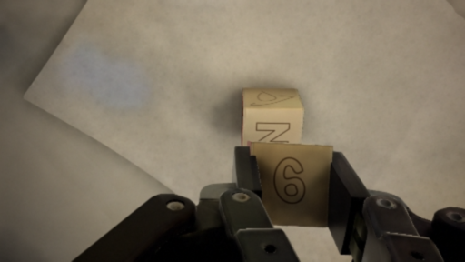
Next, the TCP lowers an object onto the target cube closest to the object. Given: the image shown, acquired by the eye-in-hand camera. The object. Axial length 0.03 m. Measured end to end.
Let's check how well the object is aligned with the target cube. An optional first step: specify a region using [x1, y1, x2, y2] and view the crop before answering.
[160, 12, 410, 262]
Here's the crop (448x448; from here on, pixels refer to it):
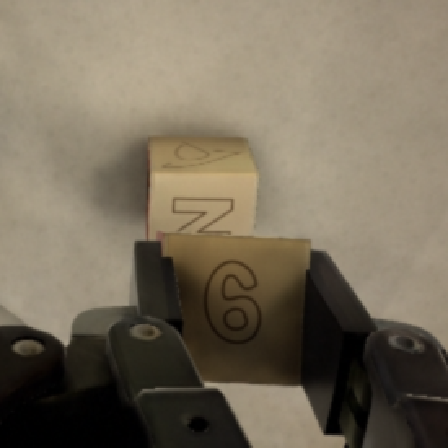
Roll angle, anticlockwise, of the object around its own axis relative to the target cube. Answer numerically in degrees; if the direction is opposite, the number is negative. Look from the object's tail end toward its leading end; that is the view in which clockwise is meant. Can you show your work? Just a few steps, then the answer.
Across its leading end, its midline runs from [212, 358] to [218, 233]
Matched to the target cube, that would run from [214, 358] to [216, 233]
So it's rolled about 2° clockwise
Answer: -2
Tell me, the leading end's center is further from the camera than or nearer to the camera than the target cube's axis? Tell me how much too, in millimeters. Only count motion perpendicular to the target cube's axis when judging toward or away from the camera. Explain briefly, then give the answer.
Leading end at [215, 296], target cube at [201, 222]
Gap along the axis ≈ 35.2 mm
Pushed straight on, it lands at [204, 229]
Its miss has a component of 7.6 px further from the camera
Scale that way ≈ 3.22 px/mm
Offset = 7.6 / 3.22 = 2.4 mm
Answer: 2.4 mm further
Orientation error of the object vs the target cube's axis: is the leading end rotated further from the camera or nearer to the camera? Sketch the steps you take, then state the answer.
Leading end at [215, 296]
20 mm back along its center line: [227, 305]
If it were straight, that would be at [224, 345]
The difference has a component of 33.6 px nearer to the camera
At about 3.94 px/mm, that's 33.6 / 3.94 = 8.5 mm
Its tail end leans asin(8.5 / 20) = 25° that way, so its leading end points further from the camera
Answer: further
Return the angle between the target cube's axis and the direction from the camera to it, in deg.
26
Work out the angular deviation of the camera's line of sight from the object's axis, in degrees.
9
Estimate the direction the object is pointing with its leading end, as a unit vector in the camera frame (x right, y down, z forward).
[-0.01, 0.01, 1.00]
